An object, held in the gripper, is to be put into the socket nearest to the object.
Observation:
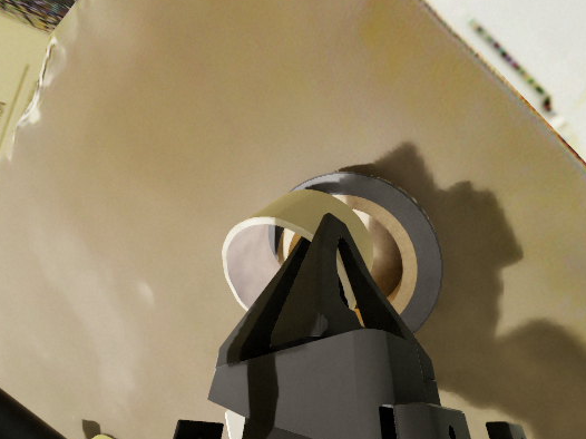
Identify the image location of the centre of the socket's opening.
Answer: [340, 266]
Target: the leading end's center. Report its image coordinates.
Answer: [314, 246]
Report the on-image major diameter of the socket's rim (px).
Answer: 120
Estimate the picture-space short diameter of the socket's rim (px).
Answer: 110
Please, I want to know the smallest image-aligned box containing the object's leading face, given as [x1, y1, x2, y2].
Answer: [264, 189, 373, 295]
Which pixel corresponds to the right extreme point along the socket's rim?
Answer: [402, 273]
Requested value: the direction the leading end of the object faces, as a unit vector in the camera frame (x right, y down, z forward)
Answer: [0.41, -0.43, 0.80]
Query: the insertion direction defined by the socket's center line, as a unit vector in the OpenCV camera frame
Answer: [0.34, -0.16, 0.93]
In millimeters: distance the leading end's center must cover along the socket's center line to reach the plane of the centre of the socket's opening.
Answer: 14.2 mm
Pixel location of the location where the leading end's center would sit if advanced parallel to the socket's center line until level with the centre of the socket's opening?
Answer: [320, 242]
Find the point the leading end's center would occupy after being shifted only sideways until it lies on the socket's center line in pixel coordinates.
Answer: [335, 272]
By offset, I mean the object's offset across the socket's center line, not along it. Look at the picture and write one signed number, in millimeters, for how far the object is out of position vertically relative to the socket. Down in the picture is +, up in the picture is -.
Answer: -17.1 mm
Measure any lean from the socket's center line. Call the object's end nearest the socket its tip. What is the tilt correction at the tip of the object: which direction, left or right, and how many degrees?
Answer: Left, 5°
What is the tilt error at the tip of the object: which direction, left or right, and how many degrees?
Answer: Right, 5°
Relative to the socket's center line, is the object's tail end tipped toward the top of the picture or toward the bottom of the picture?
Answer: Down
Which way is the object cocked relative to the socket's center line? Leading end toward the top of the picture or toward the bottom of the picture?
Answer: Up
